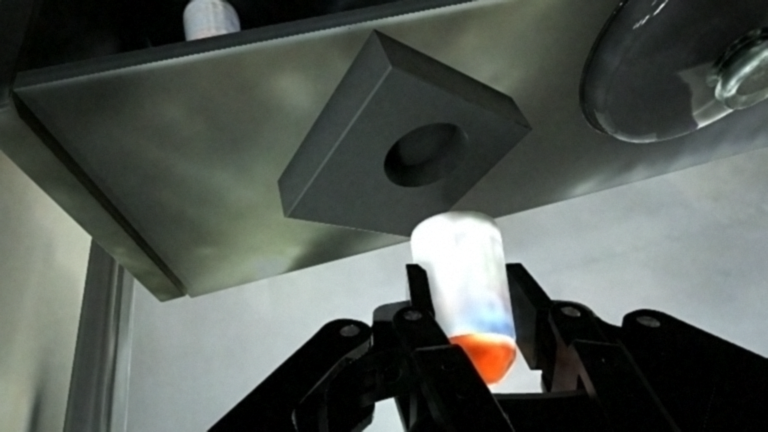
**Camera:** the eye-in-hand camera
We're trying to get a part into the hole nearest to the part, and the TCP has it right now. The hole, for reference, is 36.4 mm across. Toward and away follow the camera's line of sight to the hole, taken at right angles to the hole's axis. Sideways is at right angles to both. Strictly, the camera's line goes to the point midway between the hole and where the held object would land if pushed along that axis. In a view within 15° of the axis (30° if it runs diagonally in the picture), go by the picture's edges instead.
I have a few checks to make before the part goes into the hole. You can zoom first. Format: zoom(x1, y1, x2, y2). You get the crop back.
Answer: zoom(300, 10, 660, 370)
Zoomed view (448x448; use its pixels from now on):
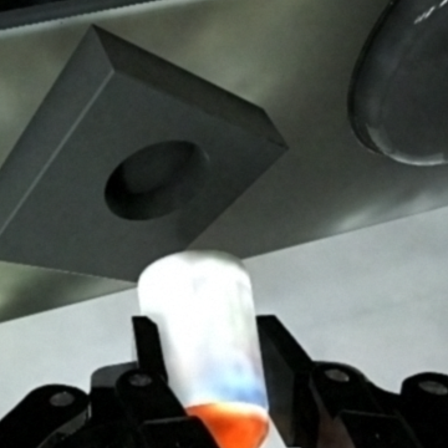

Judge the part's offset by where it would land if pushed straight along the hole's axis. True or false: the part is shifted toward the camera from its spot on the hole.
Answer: False
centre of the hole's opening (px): (157, 183)
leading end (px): (192, 278)
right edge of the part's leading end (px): (246, 266)
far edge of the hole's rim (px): (170, 213)
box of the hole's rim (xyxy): [104, 140, 210, 220]
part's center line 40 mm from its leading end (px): (210, 400)
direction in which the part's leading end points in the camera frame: [-0.04, -0.84, 0.55]

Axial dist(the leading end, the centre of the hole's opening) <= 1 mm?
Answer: no
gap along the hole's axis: 29.4 mm
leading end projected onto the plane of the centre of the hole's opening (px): (161, 211)
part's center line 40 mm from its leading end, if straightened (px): (243, 393)
